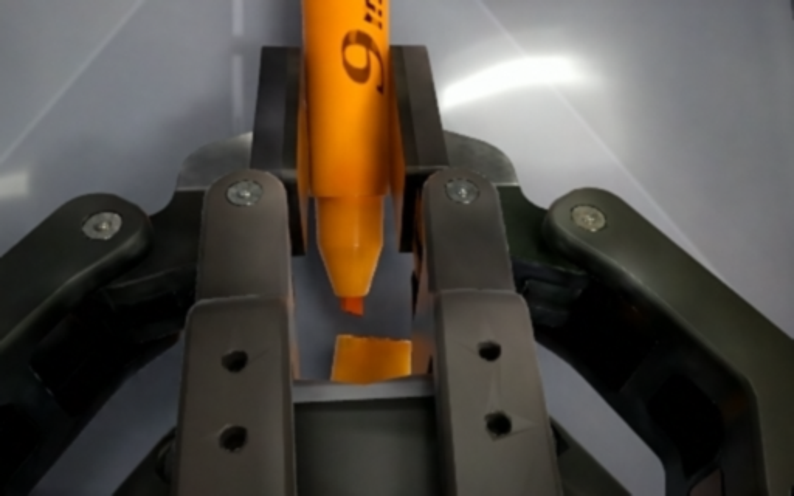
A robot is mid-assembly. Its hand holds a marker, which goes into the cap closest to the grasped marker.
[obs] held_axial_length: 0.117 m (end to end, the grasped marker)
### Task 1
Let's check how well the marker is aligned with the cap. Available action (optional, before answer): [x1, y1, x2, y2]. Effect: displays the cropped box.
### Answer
[220, 170, 420, 370]
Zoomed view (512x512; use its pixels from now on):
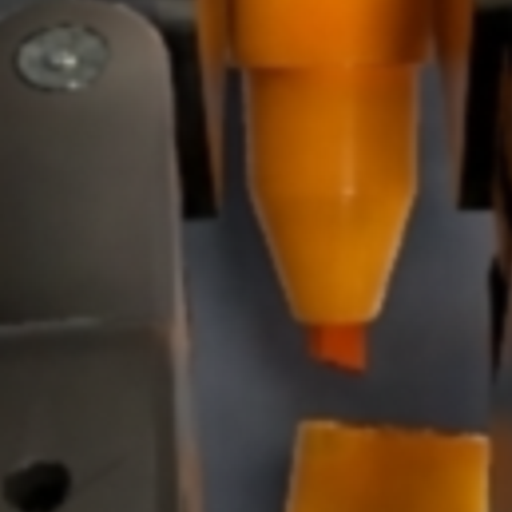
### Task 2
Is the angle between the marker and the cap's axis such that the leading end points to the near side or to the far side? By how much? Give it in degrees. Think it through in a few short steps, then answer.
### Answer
If it were straight, the marker would be seen about 90° from end-on
It's seen about 77° from end-on
Its back end leans 90 - 77 = 13° to the near side, so its leading end points to the far side
So: 13° to the far side
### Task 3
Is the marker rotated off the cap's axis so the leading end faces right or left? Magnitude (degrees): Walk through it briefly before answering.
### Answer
Leading end at (342, 375)
20 mm back along its center line: (337, 138)
If it were straight, that would be at (364, 141)
The difference has a component of 25.8 px left
At about 11.88 px/mm, that's 25.8 / 11.88 = 2.2 mm
Its back end leans asin(2.2 / 20) = 6° that way, so its leading end points right
So: 6° right
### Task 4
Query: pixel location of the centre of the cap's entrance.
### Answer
(394, 429)
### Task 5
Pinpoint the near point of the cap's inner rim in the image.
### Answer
(395, 432)
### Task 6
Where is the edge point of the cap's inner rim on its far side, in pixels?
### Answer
(393, 427)
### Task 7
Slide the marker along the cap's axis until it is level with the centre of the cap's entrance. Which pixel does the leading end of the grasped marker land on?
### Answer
(337, 424)
